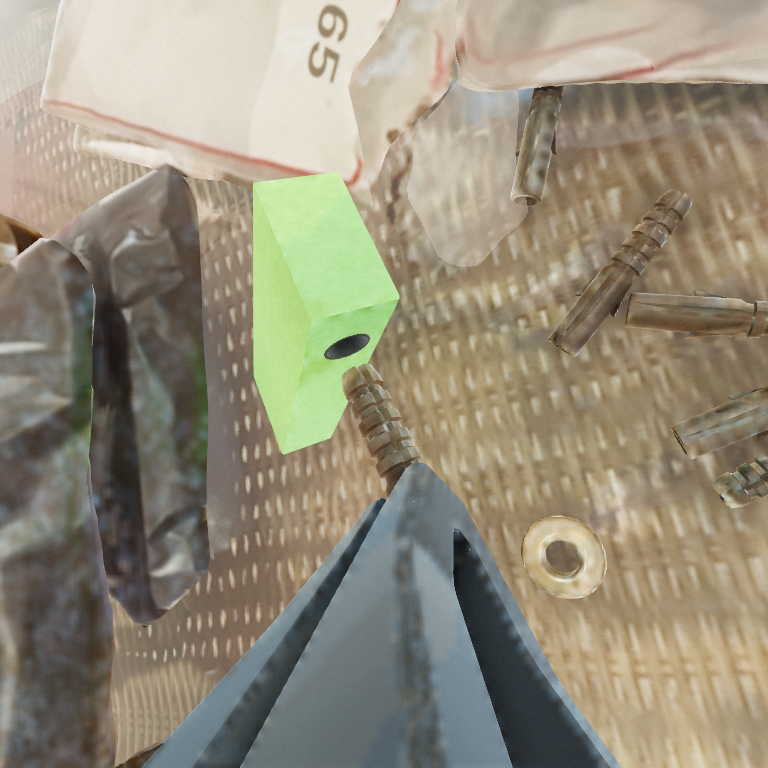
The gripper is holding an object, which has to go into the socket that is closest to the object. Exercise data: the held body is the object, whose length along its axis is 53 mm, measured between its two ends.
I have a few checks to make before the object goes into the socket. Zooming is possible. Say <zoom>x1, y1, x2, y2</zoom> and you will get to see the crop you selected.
<zoom>230, 300, 490, 560</zoom>
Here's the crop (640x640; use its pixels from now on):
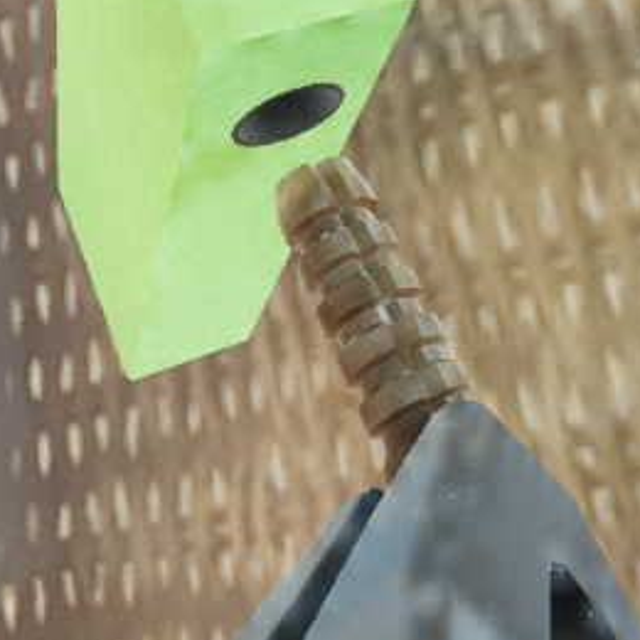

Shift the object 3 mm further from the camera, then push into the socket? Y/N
No. Tilt the object's rear end 6° further from the camera, pivoting on its leading end. Then make that move, and push it straight in.
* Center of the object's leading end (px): (309, 176)
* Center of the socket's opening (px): (288, 116)
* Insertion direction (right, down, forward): [-0.40, -0.88, 0.28]
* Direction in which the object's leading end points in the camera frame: [-0.41, -0.83, 0.37]
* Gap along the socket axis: 7 mm
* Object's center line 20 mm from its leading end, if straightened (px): (398, 380)
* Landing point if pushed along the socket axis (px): (279, 106)
